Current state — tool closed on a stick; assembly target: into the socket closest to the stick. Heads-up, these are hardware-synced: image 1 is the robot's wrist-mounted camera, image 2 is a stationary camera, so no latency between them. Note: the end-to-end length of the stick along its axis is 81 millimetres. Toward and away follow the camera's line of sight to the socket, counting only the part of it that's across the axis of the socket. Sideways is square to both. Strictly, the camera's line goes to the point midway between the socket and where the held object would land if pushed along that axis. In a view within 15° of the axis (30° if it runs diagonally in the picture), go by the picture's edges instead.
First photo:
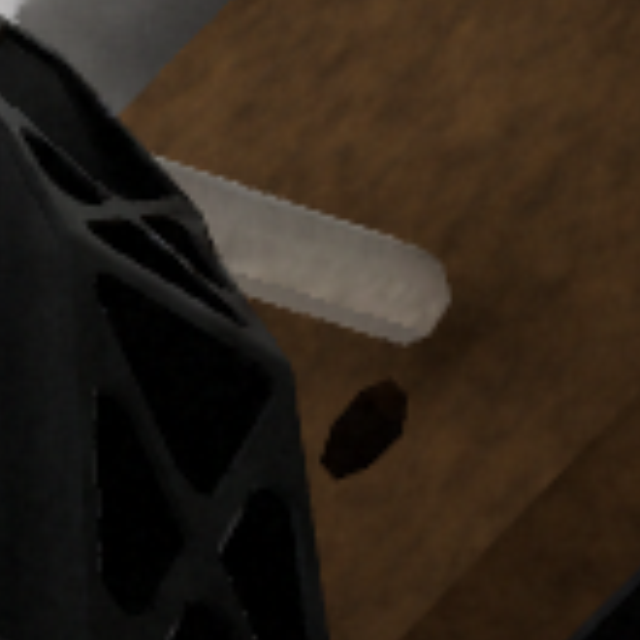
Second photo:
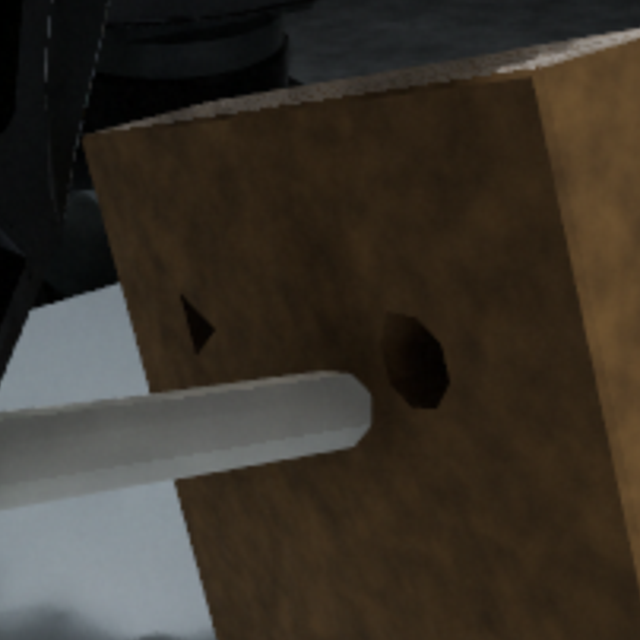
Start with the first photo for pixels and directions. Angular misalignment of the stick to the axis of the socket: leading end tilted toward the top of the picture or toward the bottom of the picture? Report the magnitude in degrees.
up, 18 deg
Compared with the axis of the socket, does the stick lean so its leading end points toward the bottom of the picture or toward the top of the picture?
up
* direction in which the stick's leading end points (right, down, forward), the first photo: [0.69, 0.33, 0.65]
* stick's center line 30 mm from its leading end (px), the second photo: [46, 451]
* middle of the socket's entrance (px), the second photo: [413, 362]
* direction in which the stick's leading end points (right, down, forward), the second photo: [0.63, 0.04, 0.77]
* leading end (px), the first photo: [414, 296]
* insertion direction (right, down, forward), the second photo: [0.80, -0.28, 0.53]
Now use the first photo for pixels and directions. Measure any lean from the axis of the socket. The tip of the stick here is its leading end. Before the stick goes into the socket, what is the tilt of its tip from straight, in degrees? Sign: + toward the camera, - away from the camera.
-18°
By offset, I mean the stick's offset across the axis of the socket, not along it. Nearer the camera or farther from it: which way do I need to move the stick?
Nearer the camera.
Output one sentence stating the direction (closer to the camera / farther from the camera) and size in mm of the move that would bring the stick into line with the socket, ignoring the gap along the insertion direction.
Move it 4 mm closer to the camera.
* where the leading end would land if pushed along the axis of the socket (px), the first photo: [430, 312]
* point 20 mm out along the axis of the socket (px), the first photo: [187, 260]
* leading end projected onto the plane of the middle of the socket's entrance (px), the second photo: [358, 402]
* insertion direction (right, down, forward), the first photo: [0.63, 0.67, 0.39]
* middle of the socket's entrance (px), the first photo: [364, 429]
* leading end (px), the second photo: [339, 410]
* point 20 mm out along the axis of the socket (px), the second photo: [189, 462]
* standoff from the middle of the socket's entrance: 2 mm
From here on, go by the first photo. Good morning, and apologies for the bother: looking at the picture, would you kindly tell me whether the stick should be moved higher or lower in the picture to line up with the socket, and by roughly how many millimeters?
Lower, by 9 mm
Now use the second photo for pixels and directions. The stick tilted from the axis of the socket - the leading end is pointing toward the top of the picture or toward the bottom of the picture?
down
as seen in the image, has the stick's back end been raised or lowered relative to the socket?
it's been raised.
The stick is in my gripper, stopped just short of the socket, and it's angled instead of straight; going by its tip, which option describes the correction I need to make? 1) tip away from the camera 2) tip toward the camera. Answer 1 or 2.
2
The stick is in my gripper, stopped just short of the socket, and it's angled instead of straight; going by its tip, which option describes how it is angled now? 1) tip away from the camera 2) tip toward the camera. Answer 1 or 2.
1
